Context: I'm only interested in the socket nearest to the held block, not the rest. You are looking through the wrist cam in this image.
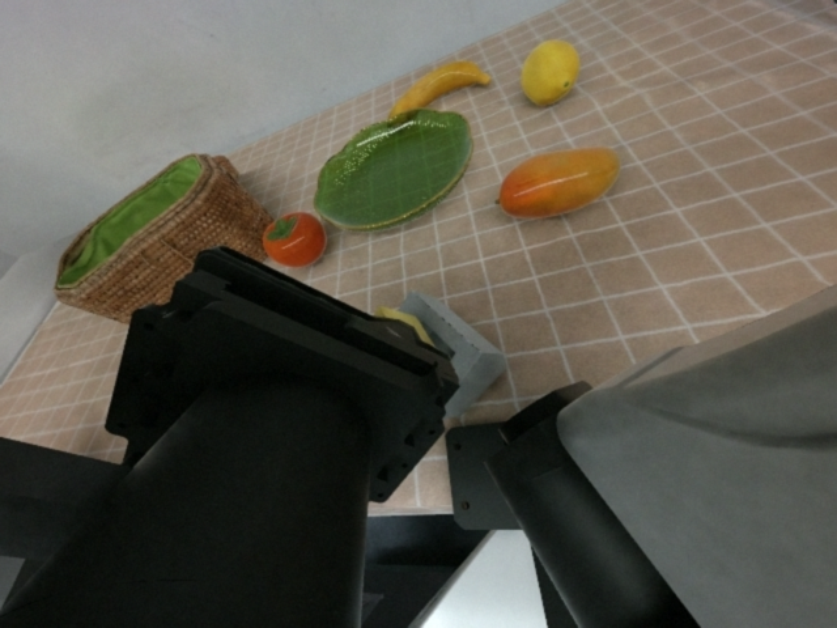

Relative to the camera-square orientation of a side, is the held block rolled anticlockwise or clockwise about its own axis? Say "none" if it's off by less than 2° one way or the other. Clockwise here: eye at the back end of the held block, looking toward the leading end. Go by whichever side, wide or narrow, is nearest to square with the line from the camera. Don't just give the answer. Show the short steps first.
Across its leading end, its midline runs from [399, 365] to [425, 330]
Square to the camera, that would run from [405, 371] to [418, 325]
So it's rolled about 31° clockwise
Final answer: Clockwise

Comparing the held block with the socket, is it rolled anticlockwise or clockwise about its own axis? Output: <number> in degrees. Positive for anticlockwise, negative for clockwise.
-3

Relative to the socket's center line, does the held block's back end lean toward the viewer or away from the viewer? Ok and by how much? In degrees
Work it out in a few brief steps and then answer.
Leading end at [412, 348]
10 mm back along its center line: [401, 345]
If it were straight, that would be at [403, 347]
The difference has a component of 2.0 px away from the viewer
At about 1.05 px/mm, that's 2.0 / 1.05 = 1.9 mm
Its back end leans asin(1.9 / 10) = 11° that way, so its leading end points toward the viewer
Final answer: Away, 11°

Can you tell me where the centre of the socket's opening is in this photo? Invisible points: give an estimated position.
[425, 356]

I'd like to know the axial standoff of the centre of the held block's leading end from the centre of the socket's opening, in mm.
13.2 mm

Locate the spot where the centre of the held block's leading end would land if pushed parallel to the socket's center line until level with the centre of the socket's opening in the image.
[422, 348]
